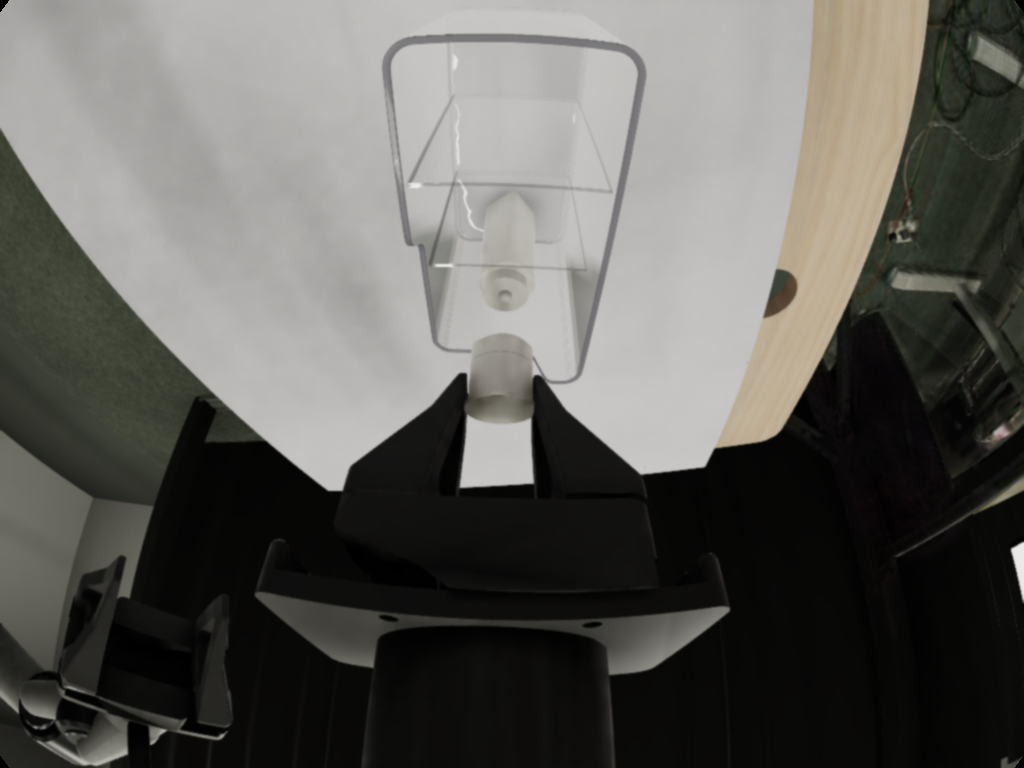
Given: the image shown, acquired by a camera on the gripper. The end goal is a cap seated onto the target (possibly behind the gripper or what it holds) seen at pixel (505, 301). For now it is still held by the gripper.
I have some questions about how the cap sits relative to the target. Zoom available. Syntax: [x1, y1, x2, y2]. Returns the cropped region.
[430, 270, 600, 440]
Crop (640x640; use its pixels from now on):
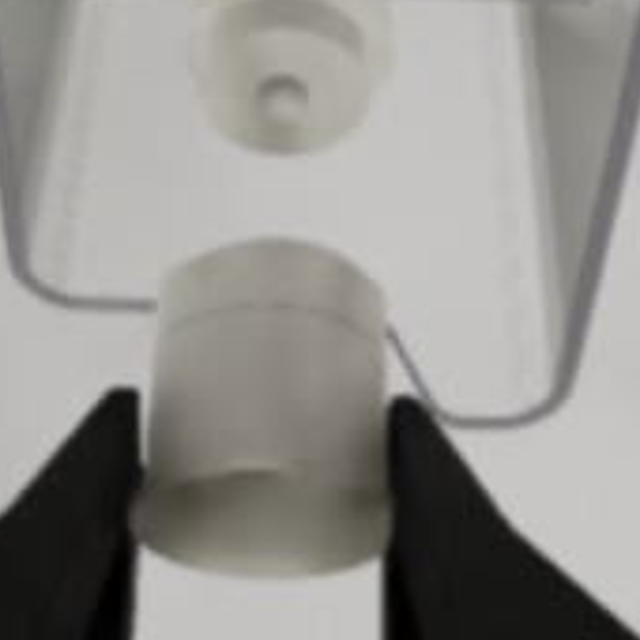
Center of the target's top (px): (282, 118)
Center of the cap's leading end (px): (272, 301)
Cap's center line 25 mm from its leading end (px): (264, 519)
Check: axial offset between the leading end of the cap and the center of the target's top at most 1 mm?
No
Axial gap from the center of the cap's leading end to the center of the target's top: 19.2 mm
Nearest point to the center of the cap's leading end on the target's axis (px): (276, 246)
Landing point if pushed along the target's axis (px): (278, 173)
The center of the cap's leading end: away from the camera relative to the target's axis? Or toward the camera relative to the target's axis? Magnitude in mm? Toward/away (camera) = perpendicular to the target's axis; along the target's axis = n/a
Away, 8.6 mm
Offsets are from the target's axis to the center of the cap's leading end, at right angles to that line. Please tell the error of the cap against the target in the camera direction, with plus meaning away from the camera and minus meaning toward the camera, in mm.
+8.6 mm
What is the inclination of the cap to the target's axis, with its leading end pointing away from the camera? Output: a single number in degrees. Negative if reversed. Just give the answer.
-10
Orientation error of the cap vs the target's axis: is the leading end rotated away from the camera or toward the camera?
Toward
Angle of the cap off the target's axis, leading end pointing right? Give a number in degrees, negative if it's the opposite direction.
0
